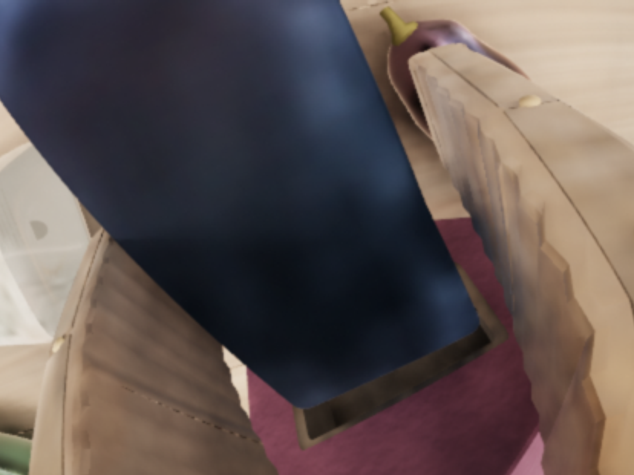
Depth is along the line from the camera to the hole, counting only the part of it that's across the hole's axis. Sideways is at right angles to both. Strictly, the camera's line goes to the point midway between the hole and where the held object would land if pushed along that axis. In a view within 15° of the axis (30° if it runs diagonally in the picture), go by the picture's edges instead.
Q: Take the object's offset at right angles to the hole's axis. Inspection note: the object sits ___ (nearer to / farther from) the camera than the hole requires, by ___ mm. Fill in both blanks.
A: Farther from, 1.7 mm
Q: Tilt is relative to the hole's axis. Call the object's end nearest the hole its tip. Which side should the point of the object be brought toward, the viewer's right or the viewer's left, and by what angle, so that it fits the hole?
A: The viewer's right, 4°
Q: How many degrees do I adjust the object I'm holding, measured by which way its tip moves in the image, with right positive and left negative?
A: 4°
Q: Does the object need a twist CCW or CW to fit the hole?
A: It needs a 2° twist CCW.
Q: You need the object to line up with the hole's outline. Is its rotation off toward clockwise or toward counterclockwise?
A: It's off toward clockwise.
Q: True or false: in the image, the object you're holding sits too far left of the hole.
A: False
